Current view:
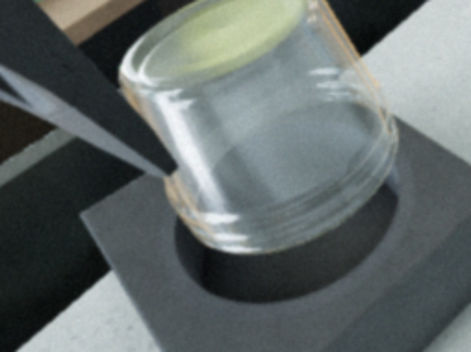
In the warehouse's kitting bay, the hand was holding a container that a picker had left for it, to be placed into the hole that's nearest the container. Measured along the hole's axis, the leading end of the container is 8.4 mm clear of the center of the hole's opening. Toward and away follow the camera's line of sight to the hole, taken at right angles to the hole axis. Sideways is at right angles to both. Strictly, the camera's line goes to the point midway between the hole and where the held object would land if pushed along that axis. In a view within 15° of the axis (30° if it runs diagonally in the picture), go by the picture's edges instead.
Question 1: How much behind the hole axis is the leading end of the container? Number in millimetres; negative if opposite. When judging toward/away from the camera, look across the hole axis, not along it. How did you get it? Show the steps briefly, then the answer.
Lower end at [294, 166], hole at [288, 198]
Gap along the axis ≈ 8.4 mm
Pushed straight in, it lands at [299, 181]
Its miss has a component of 11.6 px away from the viewer
Scale that way ≈ 1.89 px/mm
Offset = 11.6 / 1.89 = 6.1 mm
Final answer: 6.1
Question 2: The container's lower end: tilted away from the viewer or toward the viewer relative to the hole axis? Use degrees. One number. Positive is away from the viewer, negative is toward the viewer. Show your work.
If it were straight, the container would be seen about 46° from end-on
It's seen about 54° from end-on
Its upper end leans 54 - 46 = 8° away from the viewer, so its lower end points toward the viewer
Final answer: -8
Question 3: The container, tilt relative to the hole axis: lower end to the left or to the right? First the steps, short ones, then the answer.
Lower end at [294, 166]
50 mm back along its center line: [236, 59]
If it were straight, that would be at [255, 62]
The difference has a component of 16.6 px to the left
At about 3.14 px/mm, that's 16.6 / 3.14 = 5.3 mm
Its upper end leans asin(5.3 / 50) = 6° that way, so its lower end points to the right
Final answer: right
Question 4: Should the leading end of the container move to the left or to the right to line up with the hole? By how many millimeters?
6.4 mm left
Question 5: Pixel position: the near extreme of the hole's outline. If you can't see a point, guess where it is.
[321, 289]
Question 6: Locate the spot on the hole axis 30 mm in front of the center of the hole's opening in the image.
[265, 143]
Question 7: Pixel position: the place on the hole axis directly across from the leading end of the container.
[282, 184]
